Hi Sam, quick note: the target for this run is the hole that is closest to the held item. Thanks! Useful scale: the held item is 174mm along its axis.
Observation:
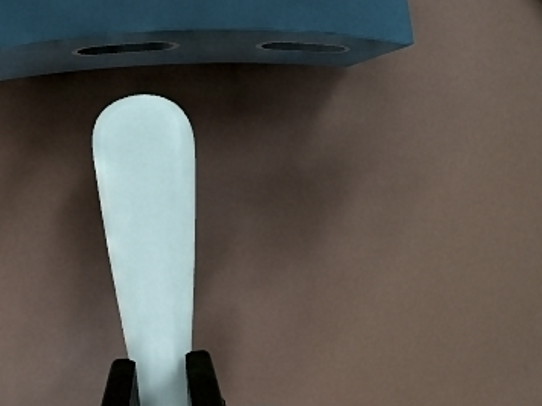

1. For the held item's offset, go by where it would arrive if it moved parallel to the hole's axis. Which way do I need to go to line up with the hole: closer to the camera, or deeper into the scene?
Deeper into the scene.
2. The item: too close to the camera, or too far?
Too close
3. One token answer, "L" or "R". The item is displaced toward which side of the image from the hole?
R
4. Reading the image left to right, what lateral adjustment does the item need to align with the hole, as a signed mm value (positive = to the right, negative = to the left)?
-3 mm
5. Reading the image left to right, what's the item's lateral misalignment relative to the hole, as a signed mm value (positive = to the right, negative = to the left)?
+3 mm
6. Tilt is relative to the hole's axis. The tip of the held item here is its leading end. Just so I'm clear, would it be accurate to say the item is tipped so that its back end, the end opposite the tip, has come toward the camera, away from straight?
Yes
